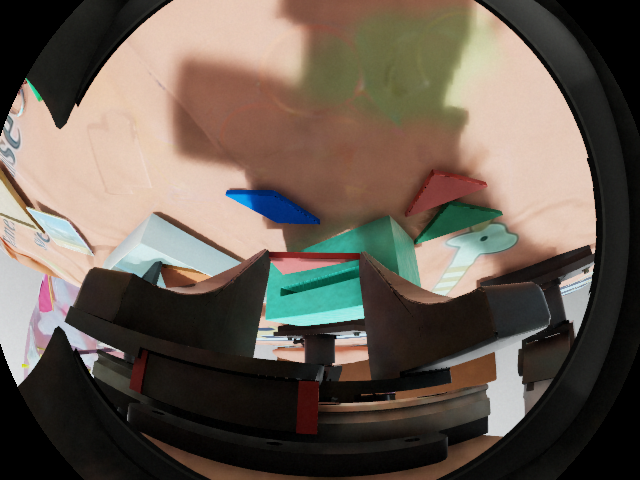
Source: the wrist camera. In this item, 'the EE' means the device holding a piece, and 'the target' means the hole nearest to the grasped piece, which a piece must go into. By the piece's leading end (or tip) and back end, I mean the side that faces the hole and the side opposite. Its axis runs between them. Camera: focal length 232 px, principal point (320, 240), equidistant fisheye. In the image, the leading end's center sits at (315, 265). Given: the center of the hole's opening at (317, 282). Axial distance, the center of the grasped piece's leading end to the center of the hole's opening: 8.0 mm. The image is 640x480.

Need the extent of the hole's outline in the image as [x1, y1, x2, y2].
[280, 263, 367, 296]
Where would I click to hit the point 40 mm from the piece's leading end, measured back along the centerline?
(271, 255)
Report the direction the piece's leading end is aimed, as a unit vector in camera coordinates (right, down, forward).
[0.72, 0.24, 0.65]
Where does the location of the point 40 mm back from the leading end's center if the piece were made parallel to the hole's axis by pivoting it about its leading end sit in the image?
(275, 248)
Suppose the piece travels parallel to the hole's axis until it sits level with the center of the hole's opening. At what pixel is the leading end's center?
(322, 268)
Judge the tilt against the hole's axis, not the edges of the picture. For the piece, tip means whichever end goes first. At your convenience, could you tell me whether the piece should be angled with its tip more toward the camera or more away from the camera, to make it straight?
Away
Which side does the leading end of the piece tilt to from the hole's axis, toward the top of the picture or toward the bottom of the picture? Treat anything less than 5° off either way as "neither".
Up
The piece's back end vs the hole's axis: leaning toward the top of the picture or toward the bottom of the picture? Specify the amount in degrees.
Down, 7°
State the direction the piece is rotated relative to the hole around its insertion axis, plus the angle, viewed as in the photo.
clockwise, 7°
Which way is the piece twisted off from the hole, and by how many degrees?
Clockwise, 7°
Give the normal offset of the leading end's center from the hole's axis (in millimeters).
11.9 mm
